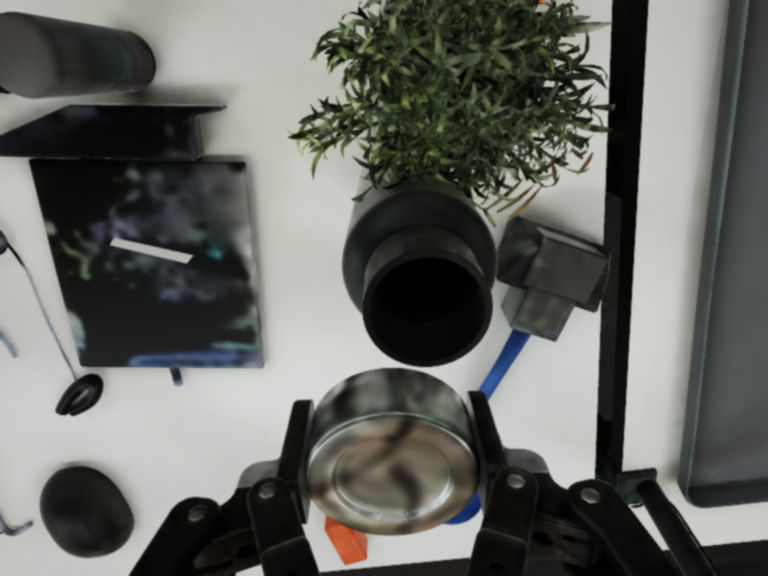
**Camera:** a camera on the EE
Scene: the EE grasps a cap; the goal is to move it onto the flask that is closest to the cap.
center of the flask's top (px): (427,311)
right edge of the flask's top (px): (493,305)
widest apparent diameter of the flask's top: 133 px
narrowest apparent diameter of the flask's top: 117 px
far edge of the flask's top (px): (431,367)
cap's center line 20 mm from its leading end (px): (392,474)
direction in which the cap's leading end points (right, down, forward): [-0.01, -0.48, 0.88]
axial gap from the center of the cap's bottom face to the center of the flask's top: 23.8 mm
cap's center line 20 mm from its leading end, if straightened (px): (392,470)
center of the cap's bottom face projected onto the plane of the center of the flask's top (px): (390,391)

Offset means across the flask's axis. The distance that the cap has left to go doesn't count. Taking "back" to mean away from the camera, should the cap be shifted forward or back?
forward

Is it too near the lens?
No

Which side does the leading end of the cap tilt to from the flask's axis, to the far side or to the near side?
near side
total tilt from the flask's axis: 6°
